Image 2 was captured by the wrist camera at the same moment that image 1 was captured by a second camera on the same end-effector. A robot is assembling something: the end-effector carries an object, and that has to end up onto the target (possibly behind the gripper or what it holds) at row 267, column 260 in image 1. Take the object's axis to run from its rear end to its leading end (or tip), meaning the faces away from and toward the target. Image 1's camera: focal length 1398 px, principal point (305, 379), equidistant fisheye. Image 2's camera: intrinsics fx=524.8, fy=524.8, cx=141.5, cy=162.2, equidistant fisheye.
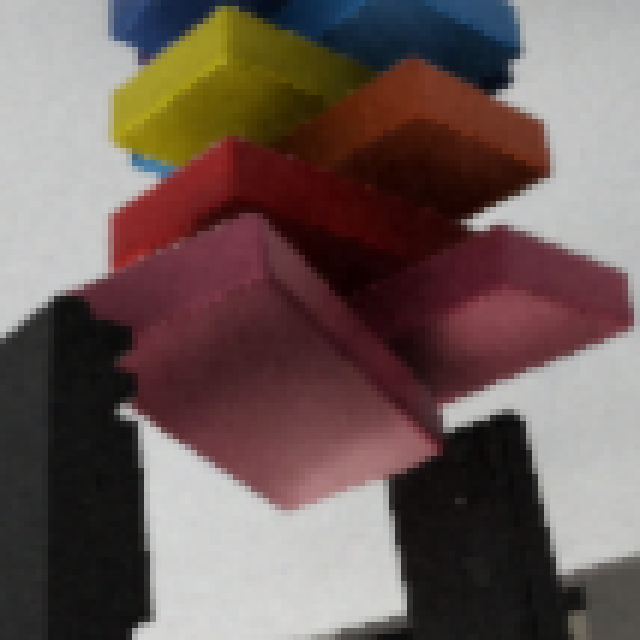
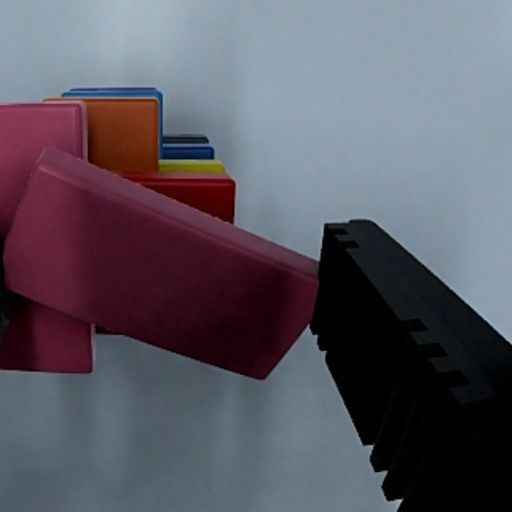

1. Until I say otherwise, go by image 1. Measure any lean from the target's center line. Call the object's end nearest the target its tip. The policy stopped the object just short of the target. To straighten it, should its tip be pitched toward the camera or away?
Its tip should be pitched toward the camera.
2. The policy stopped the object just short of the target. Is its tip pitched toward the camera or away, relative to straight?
Its tip is pitched away from the camera.
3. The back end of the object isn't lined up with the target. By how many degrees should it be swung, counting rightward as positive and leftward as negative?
-7°
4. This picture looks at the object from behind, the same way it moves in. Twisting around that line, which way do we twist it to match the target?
Counterclockwise.
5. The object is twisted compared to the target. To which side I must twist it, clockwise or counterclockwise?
Counterclockwise
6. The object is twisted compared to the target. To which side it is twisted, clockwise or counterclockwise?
Clockwise
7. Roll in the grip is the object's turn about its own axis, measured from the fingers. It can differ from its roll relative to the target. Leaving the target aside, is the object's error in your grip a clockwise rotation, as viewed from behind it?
Yes
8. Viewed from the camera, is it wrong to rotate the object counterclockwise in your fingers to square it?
No
